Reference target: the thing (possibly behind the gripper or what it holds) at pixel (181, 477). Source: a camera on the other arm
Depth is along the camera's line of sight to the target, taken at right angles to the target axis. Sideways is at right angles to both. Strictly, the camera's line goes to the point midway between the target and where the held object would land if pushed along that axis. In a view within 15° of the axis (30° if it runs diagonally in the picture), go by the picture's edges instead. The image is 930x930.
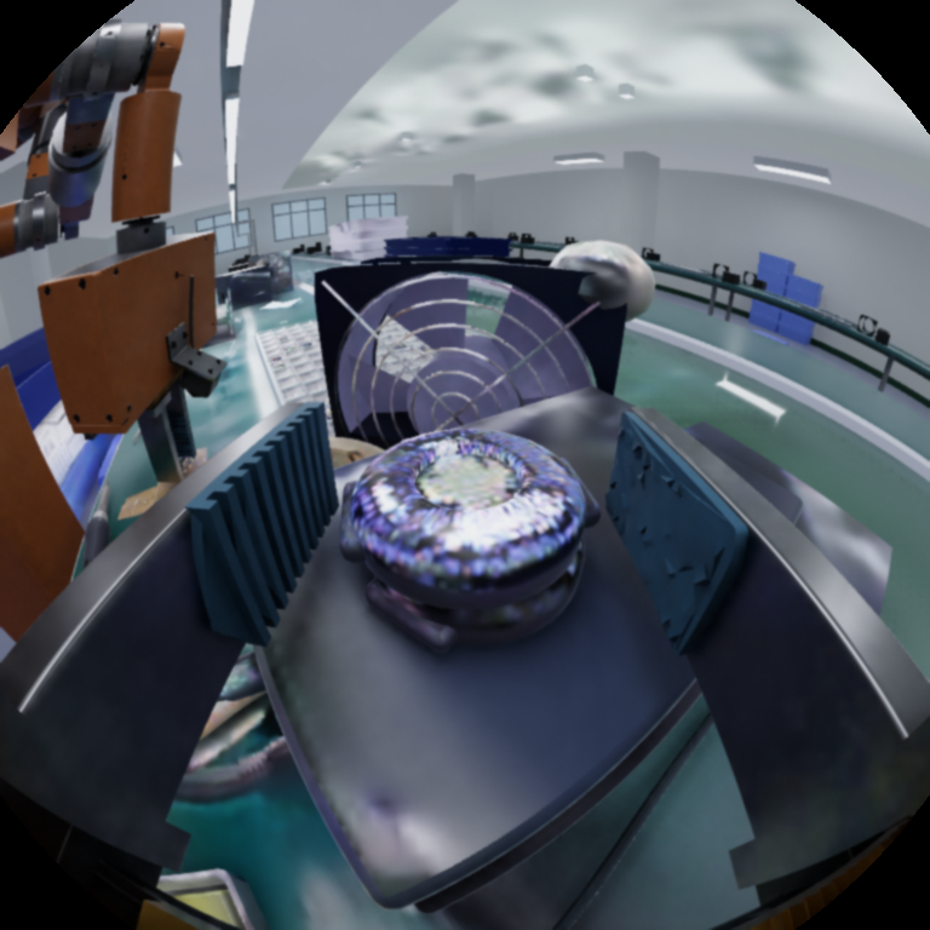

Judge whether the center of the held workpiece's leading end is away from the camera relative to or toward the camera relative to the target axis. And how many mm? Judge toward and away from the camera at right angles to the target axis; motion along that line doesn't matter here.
Hard to tell from this view: probably between 3.0 mm toward and 7.0 mm away. I'd look again from closer, or from another side.

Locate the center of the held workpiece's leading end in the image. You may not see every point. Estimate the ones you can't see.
x=177, y=466

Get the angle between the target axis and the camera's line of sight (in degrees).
63.5°

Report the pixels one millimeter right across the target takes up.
1.1

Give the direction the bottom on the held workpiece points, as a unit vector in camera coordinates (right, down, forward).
[-0.07, 0.79, 0.61]

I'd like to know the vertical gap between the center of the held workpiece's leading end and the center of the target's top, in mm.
10.0 mm

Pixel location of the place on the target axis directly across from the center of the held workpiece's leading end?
x=176, y=467

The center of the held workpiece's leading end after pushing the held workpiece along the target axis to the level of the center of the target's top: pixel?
x=181, y=476
